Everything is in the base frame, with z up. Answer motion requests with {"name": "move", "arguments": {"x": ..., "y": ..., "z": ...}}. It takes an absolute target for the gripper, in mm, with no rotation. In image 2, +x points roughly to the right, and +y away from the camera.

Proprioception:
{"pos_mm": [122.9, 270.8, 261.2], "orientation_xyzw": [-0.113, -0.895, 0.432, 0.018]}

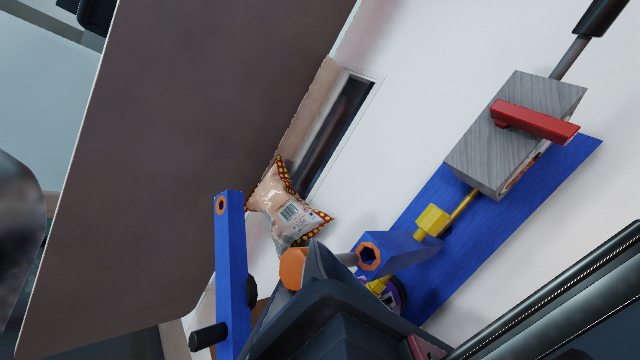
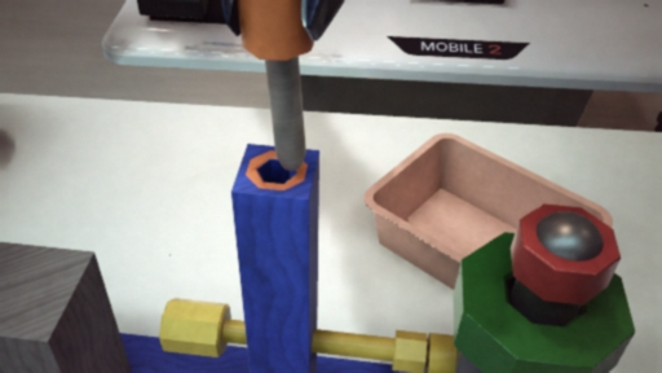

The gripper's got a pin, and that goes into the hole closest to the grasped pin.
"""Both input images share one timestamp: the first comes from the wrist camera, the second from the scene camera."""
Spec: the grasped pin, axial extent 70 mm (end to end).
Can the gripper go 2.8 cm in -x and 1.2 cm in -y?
{"name": "move", "arguments": {"x": 94.9, "y": 258.8, "z": 261.2}}

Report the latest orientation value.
[-0.113, -0.895, 0.432, 0.018]
